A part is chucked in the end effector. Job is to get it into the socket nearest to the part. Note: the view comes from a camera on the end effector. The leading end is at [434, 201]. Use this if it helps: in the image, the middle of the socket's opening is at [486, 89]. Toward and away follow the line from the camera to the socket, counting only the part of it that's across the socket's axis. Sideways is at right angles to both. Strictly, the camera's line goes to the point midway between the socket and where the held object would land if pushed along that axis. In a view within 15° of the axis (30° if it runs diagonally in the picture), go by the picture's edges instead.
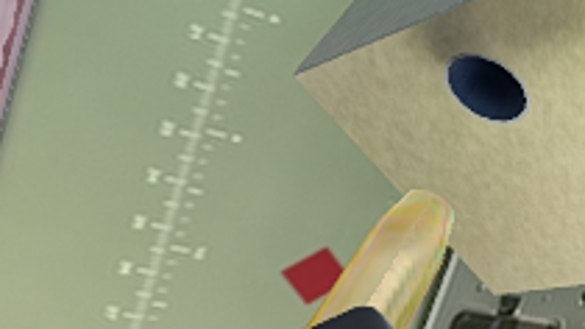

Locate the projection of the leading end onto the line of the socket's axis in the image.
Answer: [430, 174]
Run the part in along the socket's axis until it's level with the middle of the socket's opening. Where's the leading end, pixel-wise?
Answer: [488, 116]
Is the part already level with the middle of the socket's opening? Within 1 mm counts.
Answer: no
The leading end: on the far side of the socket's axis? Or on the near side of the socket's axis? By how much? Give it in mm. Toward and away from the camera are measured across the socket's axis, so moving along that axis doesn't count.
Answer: far side, 4.3 mm
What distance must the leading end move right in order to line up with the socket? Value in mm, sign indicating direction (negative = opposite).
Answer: -2.0
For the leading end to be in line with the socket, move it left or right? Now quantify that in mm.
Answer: left, 2.0 mm
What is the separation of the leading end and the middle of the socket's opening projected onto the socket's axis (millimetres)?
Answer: 14.6 mm
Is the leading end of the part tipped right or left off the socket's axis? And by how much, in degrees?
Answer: left, 1 degree
